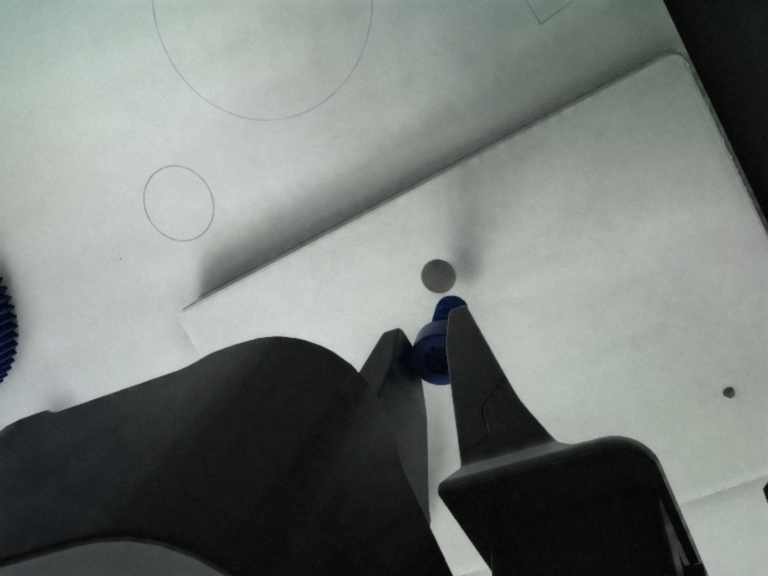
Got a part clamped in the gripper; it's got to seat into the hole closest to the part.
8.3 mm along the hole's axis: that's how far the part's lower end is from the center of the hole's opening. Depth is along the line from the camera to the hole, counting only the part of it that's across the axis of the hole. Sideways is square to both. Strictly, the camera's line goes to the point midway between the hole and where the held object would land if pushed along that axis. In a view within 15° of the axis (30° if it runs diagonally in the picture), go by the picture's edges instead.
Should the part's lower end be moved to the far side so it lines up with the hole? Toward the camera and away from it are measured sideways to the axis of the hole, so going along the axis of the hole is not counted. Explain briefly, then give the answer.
Leading end at (452, 309), hole at (438, 276)
Gap along the axis ≈ 8.3 mm
Pushed straight in, it lands at (457, 299)
Its miss has a component of 10.4 px to the far side
Scale that way ≈ 3.63 px/mm
Offset = 10.4 / 3.63 = 2.9 mm
Final answer: No

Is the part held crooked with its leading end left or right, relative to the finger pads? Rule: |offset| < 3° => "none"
none

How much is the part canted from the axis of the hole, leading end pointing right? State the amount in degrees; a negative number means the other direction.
-5

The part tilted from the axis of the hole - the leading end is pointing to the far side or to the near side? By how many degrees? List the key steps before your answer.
If it were straight, the part would be seen about 21° from end-on
It's seen about 24° from end-on
Its back end leans 24 - 21 = 3° to the far side, so its leading end points to the near side
Final answer: 3° to the near side

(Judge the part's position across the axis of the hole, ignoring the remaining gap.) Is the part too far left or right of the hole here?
right
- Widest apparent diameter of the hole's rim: 35 px
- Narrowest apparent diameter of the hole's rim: 32 px
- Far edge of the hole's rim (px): (430, 290)
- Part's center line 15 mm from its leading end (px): (445, 334)
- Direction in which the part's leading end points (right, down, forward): [0.18, -0.36, 0.91]
